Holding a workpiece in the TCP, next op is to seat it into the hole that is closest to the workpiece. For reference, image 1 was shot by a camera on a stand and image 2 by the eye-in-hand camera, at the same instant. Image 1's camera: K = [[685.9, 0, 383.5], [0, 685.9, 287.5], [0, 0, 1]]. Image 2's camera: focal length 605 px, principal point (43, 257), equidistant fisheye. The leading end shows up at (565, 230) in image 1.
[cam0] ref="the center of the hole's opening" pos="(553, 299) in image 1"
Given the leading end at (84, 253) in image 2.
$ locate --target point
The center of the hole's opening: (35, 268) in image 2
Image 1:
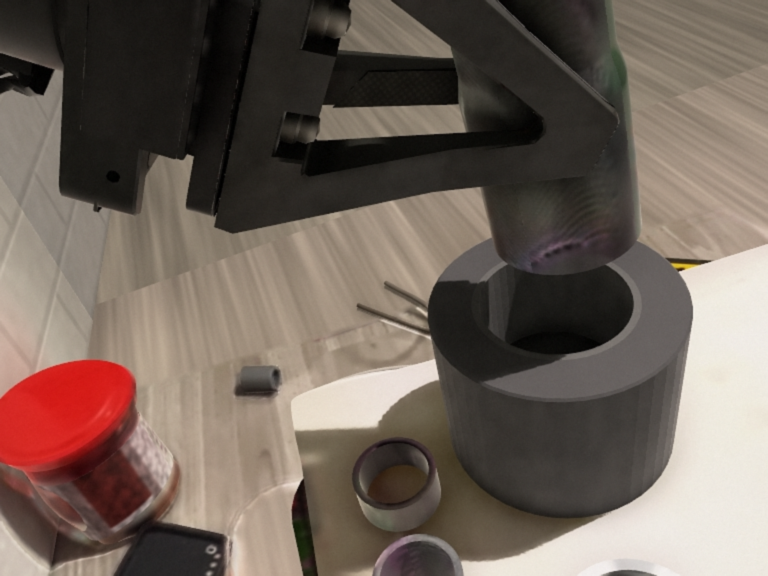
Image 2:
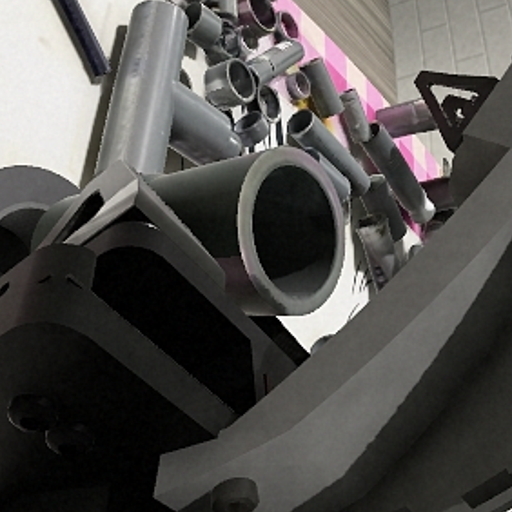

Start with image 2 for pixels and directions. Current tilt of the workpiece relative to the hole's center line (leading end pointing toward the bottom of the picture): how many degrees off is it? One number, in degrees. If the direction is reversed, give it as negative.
-2
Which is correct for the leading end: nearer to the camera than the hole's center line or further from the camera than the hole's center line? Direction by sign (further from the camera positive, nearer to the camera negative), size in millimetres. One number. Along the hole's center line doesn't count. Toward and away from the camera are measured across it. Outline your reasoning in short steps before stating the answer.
Image 2: leading end at (84, 253), hole at (35, 268)
Image 1: leading end at (565, 230), hole at (553, 299)
Let g be the gap along the axis, d the offset away from image 2's camera, and s the offset downward in image 2
s ≈ -1.9 mm
In image 2 it looks 16.2 mm out along the axis: 0.54 g + 0.84 d + 0.01 s = 16.2
In image 1 it looks 18.5 mm out along the axis: 0.73 g - 0.39 d - 0.56 s = 18.5
Solving: g = 25.5 mm, d = 2.9 mm
So: 2.9
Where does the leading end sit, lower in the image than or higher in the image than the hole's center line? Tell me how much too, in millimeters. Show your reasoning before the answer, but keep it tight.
Leading end at (84, 253), hole at (35, 268)
Gap along the axis ≈ 25.5 mm
Pushed straight in, it lands at (41, 261)
Its miss has a component of 5.2 px toward the top of the picture
Scale that way ≈ 2.79 px/mm
Offset = 5.2 / 2.79 = 1.9 mm
So: Higher, 1.9 mm
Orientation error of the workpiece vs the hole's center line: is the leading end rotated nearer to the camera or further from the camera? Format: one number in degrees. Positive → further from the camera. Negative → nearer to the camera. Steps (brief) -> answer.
If it were straight, the workpiece would be seen about 37° from end-on
It's seen about 30° from end-on
Its tail end leans 37 - 30 = 7° nearer to the camera, so its leading end points further from the camera
So: 7
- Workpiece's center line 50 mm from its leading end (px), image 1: (534, 53)
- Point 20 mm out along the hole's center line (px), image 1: (552, 246)
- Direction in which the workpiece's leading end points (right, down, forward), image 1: [0.29, 0.76, 0.58]
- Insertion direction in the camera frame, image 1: [0.18, 0.74, 0.65]
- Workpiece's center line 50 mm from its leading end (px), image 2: (181, 242)
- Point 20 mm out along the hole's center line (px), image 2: (68, 262)
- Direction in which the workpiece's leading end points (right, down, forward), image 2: [-0.44, 0.05, 0.90]
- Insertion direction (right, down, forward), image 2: [-0.54, 0.11, 0.83]
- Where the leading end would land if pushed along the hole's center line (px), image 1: (566, 300)
